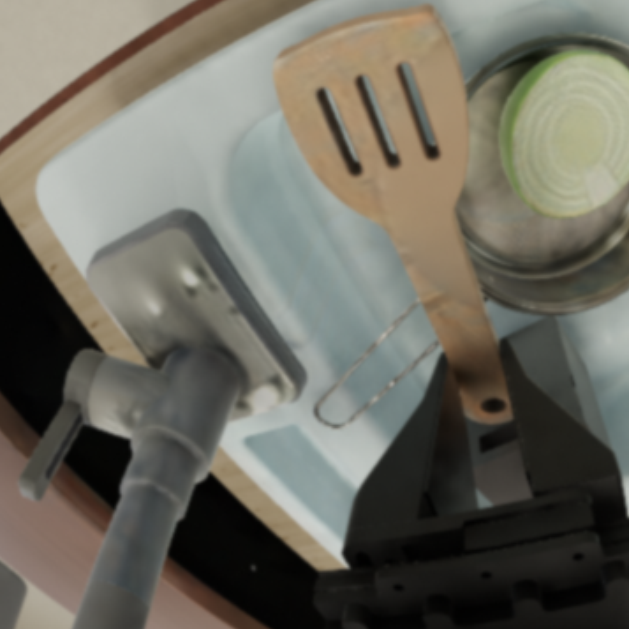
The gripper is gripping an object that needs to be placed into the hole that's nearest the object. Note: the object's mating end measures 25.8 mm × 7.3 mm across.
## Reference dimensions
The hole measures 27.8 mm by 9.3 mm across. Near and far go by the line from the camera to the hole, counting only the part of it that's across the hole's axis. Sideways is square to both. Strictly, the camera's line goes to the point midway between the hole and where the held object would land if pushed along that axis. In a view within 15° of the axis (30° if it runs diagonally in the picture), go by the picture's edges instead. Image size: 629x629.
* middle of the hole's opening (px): [510, 432]
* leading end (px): [500, 416]
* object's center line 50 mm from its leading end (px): [468, 336]
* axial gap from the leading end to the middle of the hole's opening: 5.8 mm
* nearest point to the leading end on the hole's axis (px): [503, 424]
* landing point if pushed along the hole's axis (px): [507, 424]
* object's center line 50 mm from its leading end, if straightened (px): [433, 330]
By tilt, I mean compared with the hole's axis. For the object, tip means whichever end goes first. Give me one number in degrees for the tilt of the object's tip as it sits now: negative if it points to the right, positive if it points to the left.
+9°
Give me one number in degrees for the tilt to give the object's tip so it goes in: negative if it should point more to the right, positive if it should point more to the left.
-9°
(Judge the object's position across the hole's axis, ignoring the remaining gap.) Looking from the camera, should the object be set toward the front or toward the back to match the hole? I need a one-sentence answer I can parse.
It should be set toward the front.
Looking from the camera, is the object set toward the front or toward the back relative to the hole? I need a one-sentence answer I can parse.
It is set toward the back.
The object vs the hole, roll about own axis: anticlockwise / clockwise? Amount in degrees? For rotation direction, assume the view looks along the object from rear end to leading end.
clockwise, 4 degrees
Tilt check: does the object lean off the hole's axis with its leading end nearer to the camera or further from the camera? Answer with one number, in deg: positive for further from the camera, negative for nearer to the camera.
+15
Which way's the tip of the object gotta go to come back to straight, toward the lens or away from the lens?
Toward
